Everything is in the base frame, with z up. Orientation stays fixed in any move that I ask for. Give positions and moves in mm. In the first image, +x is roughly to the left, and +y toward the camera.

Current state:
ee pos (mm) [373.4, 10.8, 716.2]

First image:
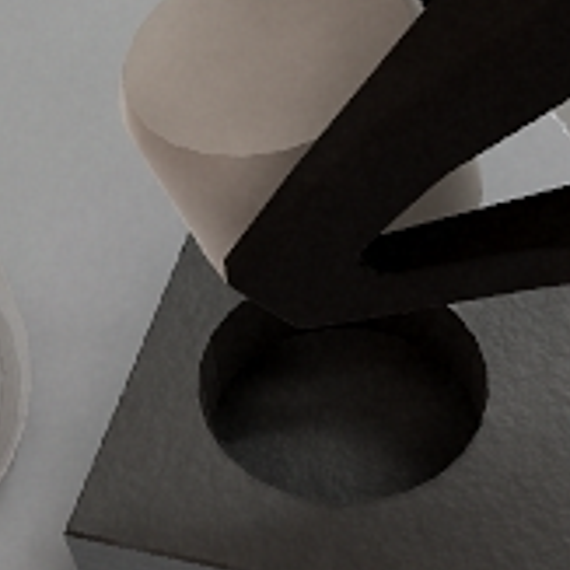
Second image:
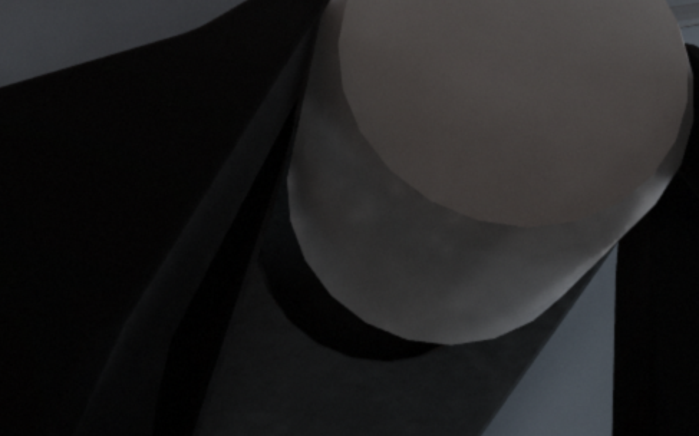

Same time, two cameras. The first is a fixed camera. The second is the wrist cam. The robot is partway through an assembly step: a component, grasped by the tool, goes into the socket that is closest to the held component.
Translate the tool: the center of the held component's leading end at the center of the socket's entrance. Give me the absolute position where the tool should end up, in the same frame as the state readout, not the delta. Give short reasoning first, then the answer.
Now at [373.4, 10.8, 716.2]
Move by [-0.3, 4.5, -38.5]
x: 373.4 - 0.3 = 373.1
y: 10.8 + 4.5 = 15.3
z: 716.2 - 38.5 = 677.7
Final answer: [373.1, 15.3, 677.7]
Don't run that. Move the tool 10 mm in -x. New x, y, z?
[363.4, 10.8, 716.2]
